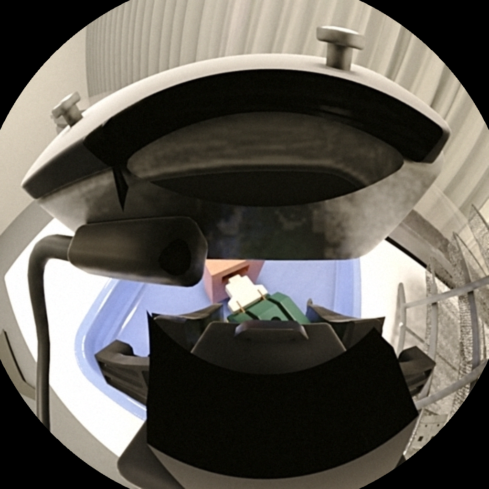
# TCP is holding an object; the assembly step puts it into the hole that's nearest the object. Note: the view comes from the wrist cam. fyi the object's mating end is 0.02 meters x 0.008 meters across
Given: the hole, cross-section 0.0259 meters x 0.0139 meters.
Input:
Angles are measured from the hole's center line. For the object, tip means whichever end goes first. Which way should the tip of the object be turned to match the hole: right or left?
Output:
Right

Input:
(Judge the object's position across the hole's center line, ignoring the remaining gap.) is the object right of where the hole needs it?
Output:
no

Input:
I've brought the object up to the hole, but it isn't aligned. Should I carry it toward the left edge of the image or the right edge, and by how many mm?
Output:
The right edge, 3.6 mm

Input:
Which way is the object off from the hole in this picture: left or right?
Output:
left

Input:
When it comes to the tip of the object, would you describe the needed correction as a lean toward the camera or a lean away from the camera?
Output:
Toward
